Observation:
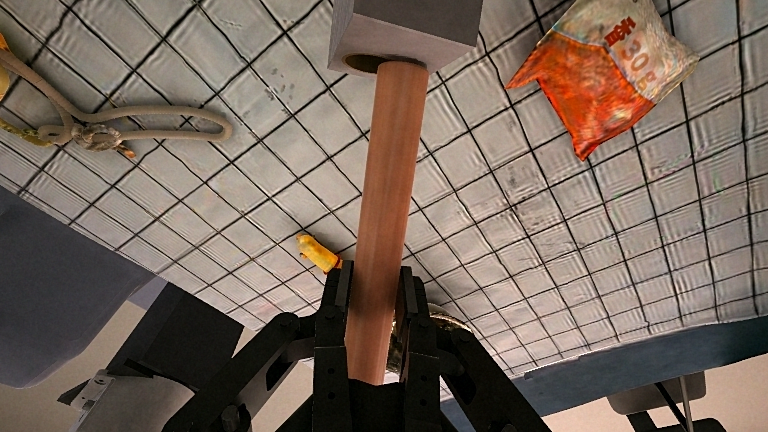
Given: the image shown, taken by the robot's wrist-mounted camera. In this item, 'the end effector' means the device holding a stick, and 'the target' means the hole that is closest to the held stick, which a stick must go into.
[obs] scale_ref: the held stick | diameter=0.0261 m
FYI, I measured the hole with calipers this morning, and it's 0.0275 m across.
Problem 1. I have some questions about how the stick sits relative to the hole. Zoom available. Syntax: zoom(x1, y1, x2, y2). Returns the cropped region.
zoom(260, 20, 510, 270)
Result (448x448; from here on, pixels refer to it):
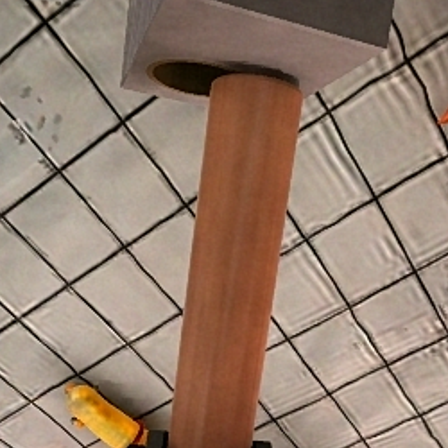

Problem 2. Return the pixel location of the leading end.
[257, 87]

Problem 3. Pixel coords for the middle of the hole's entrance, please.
[199, 80]

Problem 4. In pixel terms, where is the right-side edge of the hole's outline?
[246, 87]

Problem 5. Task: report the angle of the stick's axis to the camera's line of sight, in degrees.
75

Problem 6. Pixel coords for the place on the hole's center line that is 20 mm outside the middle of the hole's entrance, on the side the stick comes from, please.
[191, 151]

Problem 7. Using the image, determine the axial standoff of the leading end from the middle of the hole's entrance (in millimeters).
1.5

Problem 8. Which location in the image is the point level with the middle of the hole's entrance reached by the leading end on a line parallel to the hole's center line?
[258, 81]

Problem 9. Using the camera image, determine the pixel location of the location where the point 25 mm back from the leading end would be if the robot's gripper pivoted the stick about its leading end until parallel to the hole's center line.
[246, 178]

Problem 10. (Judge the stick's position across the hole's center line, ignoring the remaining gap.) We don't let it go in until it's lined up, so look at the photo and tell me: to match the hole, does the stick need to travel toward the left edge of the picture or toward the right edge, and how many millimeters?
Toward the left edge, 16.7 mm

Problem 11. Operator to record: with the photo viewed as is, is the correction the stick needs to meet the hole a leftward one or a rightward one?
Leftward

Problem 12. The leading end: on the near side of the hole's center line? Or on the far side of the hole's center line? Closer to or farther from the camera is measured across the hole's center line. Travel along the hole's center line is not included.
near side

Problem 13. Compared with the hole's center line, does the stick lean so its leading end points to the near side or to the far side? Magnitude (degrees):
3° to the near side

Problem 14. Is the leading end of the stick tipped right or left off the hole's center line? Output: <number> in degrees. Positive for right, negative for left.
0
